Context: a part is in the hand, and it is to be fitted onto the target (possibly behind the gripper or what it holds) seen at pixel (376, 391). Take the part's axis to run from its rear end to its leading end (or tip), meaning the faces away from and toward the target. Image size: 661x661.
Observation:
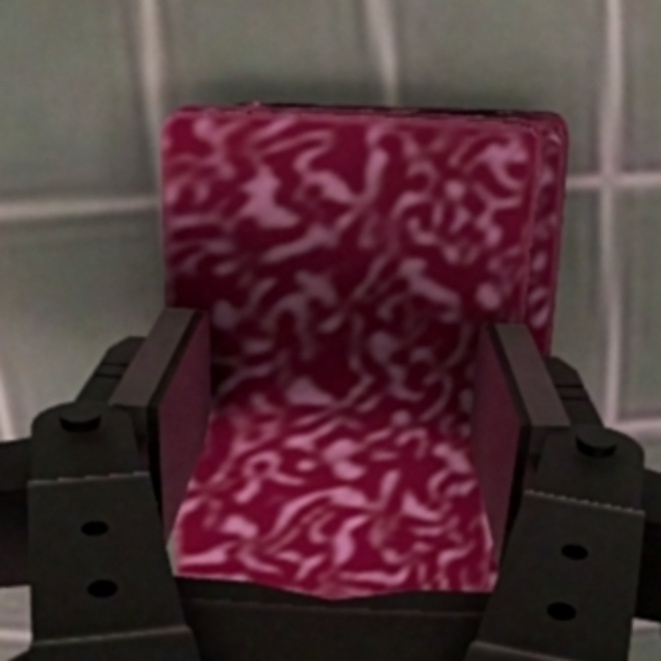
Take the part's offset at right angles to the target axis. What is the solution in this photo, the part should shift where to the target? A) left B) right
B
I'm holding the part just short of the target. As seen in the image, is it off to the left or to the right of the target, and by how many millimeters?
To the left, 5.5 mm
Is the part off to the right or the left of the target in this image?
The left
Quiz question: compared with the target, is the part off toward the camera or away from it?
Toward it
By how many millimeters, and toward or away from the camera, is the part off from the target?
3.4 mm toward the camera.
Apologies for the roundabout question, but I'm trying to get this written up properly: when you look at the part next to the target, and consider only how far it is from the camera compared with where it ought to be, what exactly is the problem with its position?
It's too close to the camera
